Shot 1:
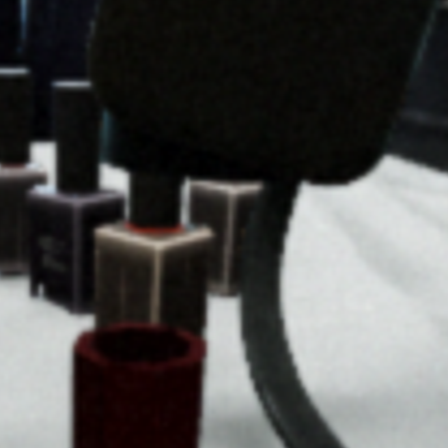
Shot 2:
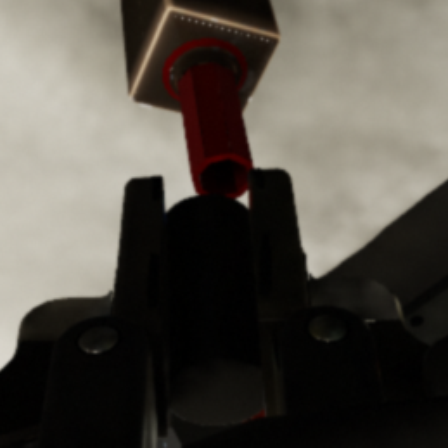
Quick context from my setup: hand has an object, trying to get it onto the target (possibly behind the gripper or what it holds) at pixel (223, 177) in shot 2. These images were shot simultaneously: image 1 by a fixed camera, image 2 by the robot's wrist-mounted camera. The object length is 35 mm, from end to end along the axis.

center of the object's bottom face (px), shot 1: (196, 169)
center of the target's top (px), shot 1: (140, 344)
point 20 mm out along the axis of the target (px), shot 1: (149, 116)
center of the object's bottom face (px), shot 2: (207, 227)
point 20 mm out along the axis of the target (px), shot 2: (238, 256)
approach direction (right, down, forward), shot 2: [-0.13, -0.66, 0.74]
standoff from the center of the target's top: 15.3 mm
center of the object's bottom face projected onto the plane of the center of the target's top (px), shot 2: (198, 168)
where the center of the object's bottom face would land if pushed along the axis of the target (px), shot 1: (186, 332)
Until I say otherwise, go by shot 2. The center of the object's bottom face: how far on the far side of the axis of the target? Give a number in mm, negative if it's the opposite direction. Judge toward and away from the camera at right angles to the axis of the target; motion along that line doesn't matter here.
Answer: -3.5
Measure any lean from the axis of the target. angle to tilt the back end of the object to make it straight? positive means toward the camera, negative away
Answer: -2°
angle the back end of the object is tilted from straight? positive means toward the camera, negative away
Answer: +2°
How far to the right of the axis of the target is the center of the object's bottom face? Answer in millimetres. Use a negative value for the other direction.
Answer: -4.5
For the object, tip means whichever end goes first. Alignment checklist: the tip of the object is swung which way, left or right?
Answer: right
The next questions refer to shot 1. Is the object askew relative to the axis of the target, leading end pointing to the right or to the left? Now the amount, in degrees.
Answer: left, 2°
